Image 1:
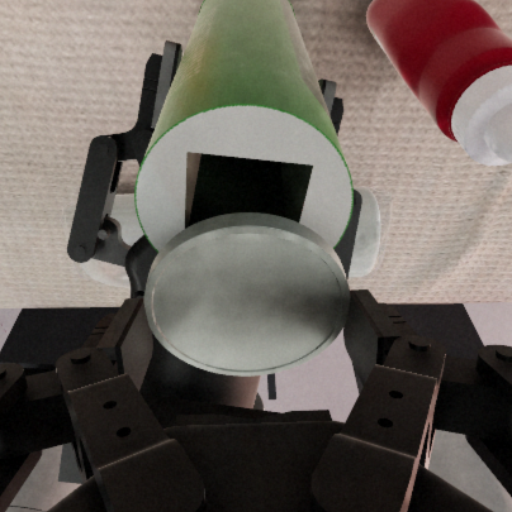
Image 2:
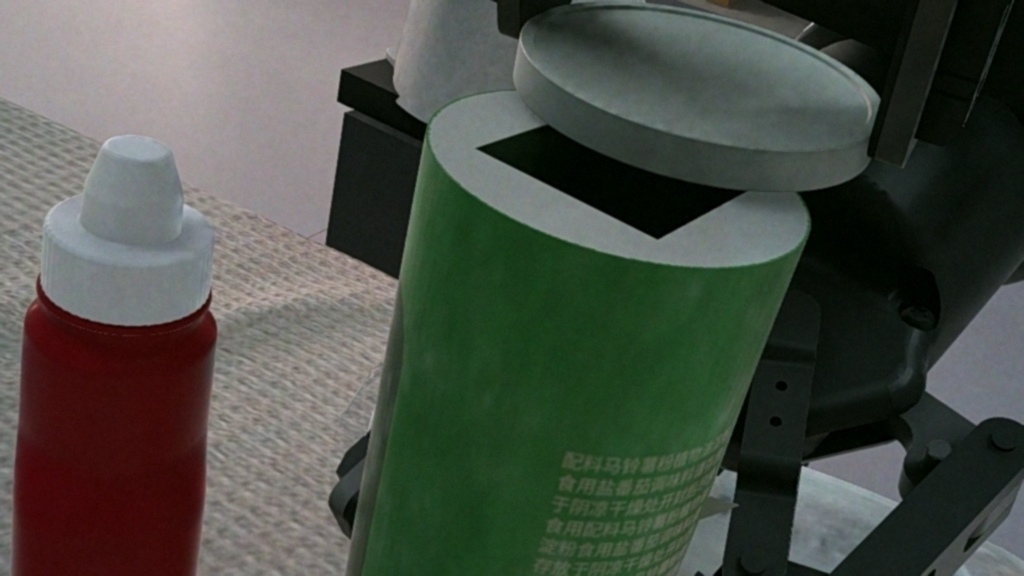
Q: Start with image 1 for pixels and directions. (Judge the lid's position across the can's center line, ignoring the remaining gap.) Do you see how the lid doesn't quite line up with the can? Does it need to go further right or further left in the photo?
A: It needs to go further left.
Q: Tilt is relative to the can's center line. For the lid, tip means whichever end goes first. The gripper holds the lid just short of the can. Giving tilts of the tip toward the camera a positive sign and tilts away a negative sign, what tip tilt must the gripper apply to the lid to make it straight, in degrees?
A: +3.5°
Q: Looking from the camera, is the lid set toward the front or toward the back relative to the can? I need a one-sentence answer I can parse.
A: It is set toward the back.
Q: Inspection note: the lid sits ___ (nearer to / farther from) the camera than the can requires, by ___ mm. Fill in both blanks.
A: Farther from, 33.9 mm
